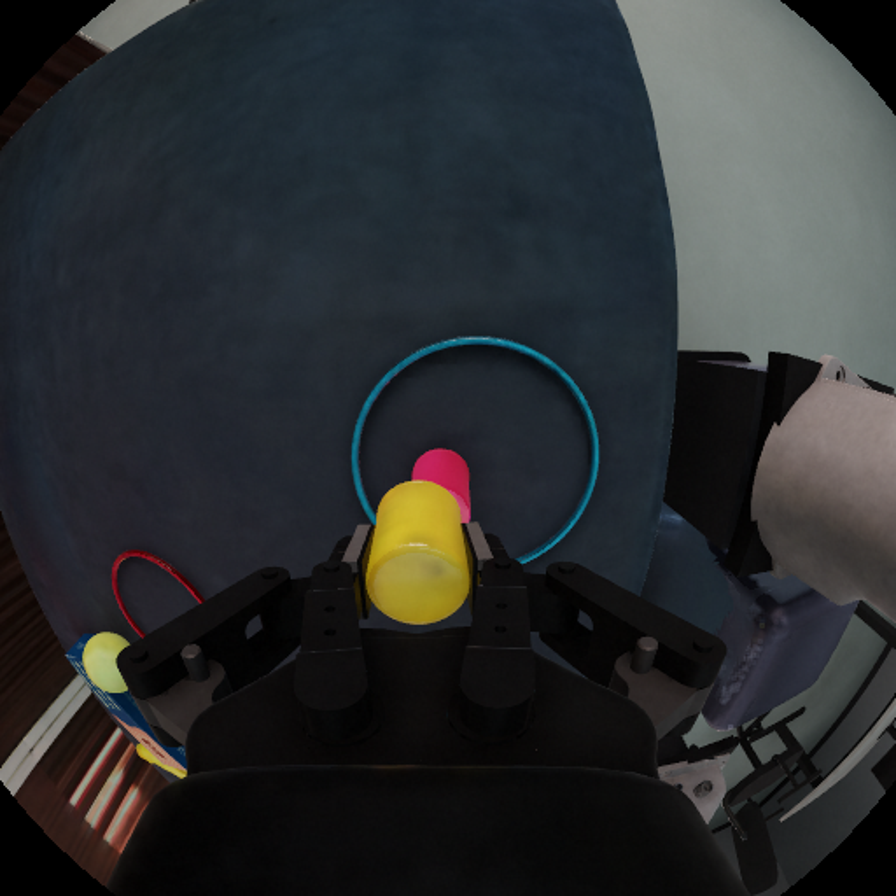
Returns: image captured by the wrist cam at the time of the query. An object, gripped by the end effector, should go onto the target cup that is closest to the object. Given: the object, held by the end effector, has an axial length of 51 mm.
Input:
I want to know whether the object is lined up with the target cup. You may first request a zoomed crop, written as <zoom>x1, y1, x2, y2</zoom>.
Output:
<zoom>330, 440, 520, 630</zoom>
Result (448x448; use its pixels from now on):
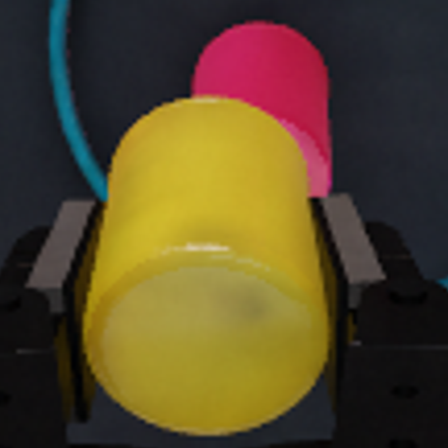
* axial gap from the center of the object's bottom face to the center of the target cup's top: 3 mm
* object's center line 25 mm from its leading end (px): (207,256)
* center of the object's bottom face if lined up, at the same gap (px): (256,188)
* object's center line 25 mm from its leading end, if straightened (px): (198,254)
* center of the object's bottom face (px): (208,188)
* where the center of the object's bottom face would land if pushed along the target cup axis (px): (209,182)
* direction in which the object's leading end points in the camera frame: [-0.06, -0.27, 0.96]
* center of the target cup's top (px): (256,182)
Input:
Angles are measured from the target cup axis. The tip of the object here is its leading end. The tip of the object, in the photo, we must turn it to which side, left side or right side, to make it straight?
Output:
right
